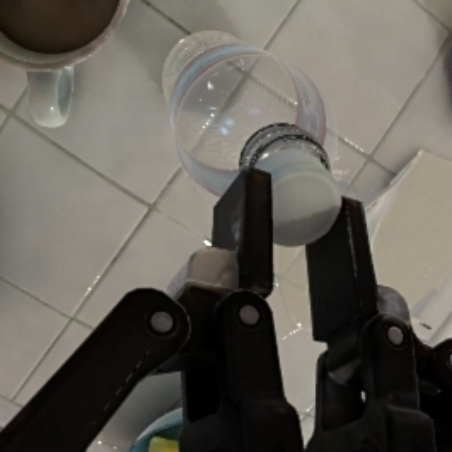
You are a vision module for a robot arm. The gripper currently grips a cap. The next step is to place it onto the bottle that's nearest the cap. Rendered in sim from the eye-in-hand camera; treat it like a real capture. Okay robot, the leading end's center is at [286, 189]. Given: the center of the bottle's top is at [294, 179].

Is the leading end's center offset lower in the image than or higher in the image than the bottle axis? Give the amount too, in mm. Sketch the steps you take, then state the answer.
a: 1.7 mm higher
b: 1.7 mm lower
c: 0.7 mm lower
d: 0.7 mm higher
Leading end at [286, 189], bottle at [294, 179]
Gap along the axis ≈ 3.0 mm
Pushed straight on, it lands at [283, 185]
Its miss has a component of 5.3 px toward the bottom of the picture
Scale that way ≈ 3.11 px/mm
Offset = 5.3 / 3.11 = 1.7 mm
Final answer: b
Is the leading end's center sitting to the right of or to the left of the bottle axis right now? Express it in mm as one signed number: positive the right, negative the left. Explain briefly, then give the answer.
Leading end at [286, 189], bottle at [294, 179]
Gap along the axis ≈ 3.0 mm
Pushed straight on, it lands at [283, 185]
Its miss has a component of 10.8 px to the left
Scale that way ≈ 3.28 px/mm
Offset = 10.8 / 3.28 = 3.3 mm
Final answer: -3.3
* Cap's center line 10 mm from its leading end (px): [296, 204]
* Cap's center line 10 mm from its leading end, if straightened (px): [295, 202]
